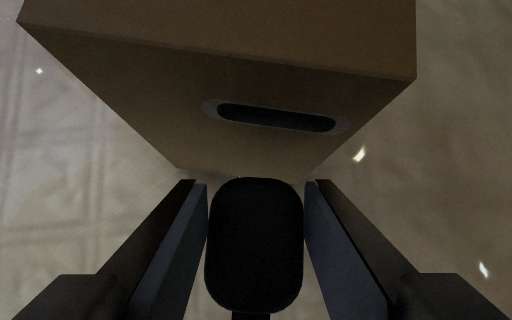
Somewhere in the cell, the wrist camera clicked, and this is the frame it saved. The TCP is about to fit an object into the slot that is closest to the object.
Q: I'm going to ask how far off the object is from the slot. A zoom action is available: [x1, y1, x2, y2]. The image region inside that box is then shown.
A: [160, 20, 460, 320]
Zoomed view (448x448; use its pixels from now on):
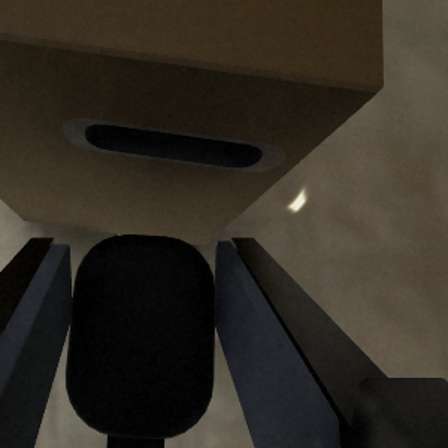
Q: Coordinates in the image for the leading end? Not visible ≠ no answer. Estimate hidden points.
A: (147, 236)
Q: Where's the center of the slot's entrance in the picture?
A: (172, 147)
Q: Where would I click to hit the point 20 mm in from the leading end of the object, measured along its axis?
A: (141, 341)
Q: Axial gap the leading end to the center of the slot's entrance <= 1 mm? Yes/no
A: no
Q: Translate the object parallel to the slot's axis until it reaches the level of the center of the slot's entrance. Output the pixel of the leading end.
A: (154, 185)
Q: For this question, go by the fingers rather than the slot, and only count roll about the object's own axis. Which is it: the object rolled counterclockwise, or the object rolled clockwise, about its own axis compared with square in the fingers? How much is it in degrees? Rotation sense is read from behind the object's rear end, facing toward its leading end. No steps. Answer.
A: 1.1° counterclockwise
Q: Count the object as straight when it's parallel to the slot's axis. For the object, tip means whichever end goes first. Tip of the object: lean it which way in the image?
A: Right
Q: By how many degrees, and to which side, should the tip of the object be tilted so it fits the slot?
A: 4.0° to the right
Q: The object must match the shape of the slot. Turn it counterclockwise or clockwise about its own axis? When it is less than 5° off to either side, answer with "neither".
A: neither
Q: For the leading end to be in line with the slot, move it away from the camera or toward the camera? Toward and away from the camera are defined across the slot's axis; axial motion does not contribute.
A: toward
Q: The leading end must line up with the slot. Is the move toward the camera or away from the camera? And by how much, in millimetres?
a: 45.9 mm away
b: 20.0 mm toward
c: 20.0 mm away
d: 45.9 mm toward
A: b
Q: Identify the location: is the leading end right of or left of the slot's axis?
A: left
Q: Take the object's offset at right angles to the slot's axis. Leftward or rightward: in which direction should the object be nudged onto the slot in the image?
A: Rightward
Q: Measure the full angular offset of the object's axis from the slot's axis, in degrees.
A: 4.1
